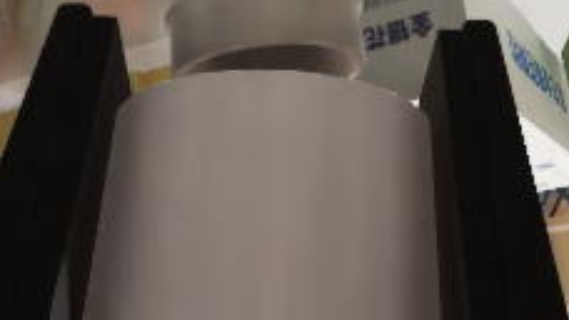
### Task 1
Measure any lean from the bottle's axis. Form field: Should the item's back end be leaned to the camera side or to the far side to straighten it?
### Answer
The back end should be leaned 3.8° to the far side.

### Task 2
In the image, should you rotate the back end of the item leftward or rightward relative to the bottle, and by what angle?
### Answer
Rightward, 7.5°

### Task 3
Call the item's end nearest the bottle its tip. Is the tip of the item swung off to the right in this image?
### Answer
Yes.

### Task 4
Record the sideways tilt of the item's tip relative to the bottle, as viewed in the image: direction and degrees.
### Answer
Right, 7.5°
